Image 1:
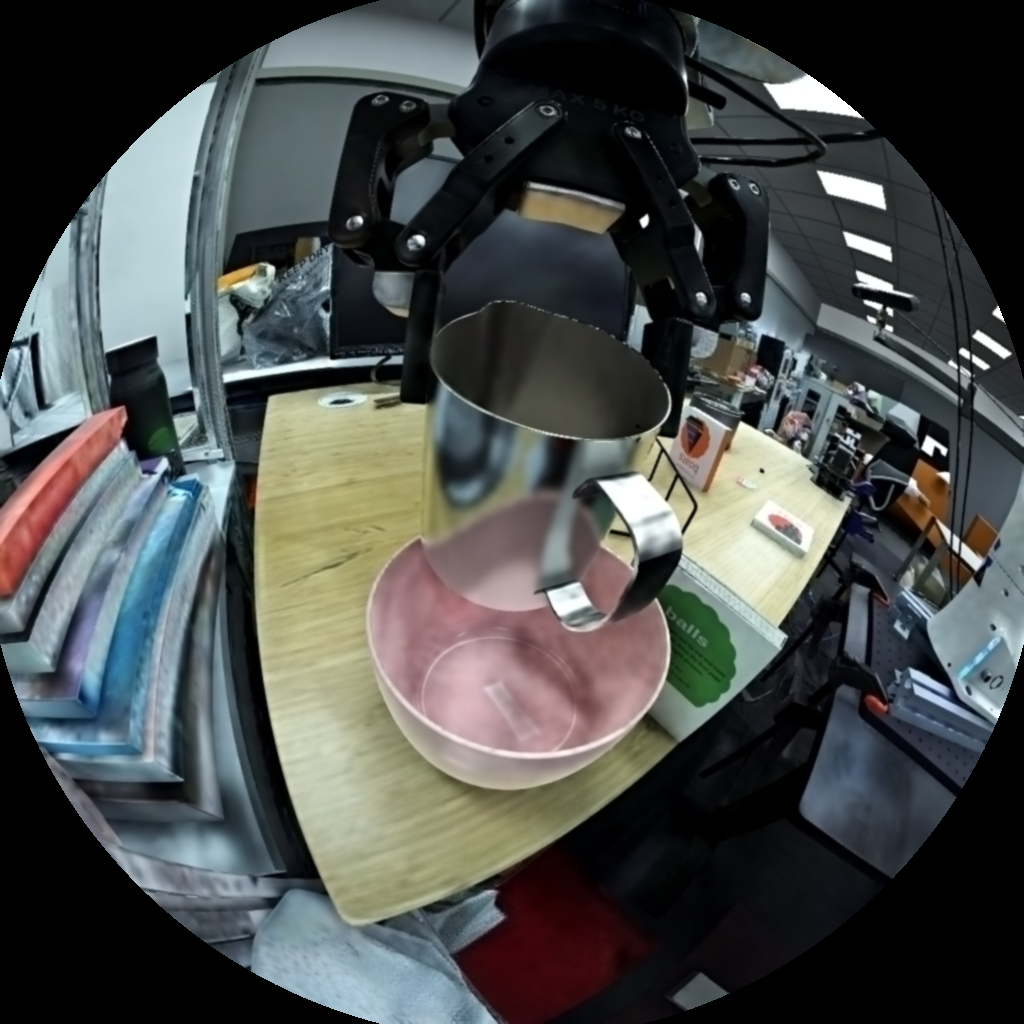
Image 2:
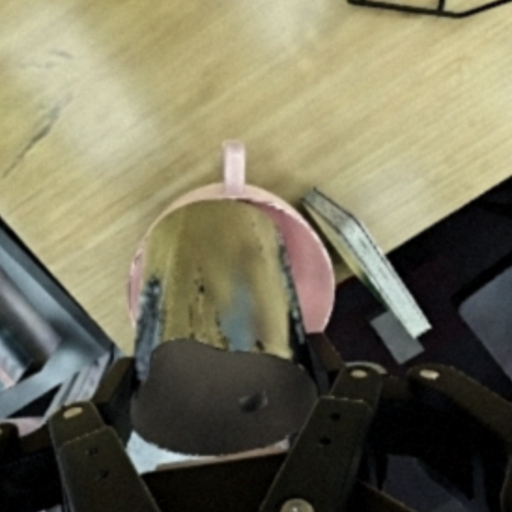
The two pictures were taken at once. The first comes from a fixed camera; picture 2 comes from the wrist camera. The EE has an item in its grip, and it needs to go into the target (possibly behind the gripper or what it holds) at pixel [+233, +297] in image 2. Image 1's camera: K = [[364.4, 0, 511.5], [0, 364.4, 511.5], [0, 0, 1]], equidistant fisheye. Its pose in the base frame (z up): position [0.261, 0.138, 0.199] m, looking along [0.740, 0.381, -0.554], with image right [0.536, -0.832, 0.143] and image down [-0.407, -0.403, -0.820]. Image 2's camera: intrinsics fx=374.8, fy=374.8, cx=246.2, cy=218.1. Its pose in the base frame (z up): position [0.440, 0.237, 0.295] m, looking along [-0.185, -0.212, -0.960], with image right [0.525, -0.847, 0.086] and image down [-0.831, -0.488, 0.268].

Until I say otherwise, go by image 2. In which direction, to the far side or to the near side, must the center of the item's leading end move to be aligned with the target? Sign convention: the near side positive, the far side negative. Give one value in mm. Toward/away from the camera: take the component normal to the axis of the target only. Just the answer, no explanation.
-31
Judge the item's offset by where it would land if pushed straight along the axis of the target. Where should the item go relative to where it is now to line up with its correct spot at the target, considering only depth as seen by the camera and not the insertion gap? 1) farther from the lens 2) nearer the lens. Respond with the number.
1
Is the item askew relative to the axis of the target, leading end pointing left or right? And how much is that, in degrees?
left, 0.7 deg
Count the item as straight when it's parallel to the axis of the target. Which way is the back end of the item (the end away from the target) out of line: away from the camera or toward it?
Away from the camera
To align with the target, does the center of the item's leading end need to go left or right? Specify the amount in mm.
right, 8 mm
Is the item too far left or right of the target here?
left
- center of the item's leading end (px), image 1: (509, 528)
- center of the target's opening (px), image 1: (525, 606)
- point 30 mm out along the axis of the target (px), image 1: (540, 549)
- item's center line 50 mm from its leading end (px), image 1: (531, 444)
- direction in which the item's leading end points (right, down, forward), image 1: [-0.16, 0.59, 0.79]
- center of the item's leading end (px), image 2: (216, 259)
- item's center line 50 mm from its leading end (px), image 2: (221, 334)
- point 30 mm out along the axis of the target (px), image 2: (236, 324)
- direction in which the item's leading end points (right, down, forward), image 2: [-0.11, -0.56, 0.82]
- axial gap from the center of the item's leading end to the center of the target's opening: 15 mm
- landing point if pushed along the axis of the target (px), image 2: (216, 249)
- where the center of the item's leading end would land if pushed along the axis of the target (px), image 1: (504, 553)
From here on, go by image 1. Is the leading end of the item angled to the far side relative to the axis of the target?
yes
